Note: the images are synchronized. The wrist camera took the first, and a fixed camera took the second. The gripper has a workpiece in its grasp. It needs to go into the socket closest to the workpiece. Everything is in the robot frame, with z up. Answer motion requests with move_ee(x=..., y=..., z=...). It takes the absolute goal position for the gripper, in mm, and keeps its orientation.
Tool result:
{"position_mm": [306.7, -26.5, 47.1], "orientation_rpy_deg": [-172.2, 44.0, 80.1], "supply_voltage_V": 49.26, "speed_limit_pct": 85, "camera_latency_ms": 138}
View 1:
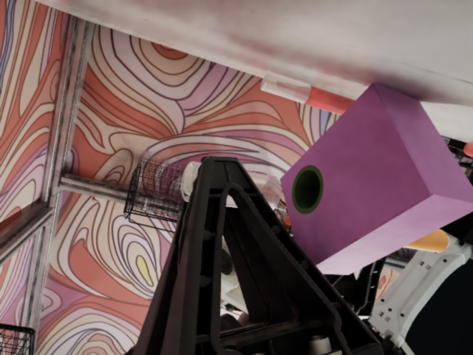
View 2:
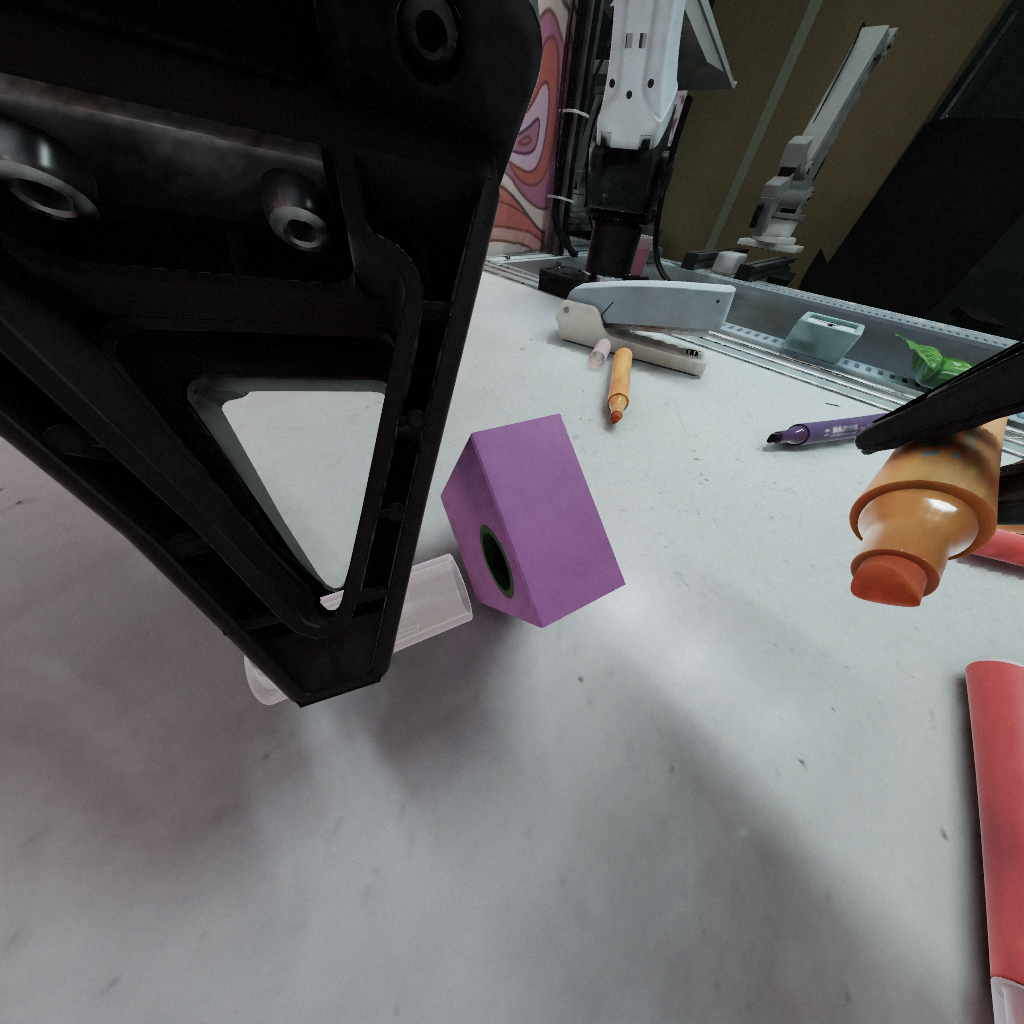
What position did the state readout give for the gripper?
[306.7, -26.5, 47.1]
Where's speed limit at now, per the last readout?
85%
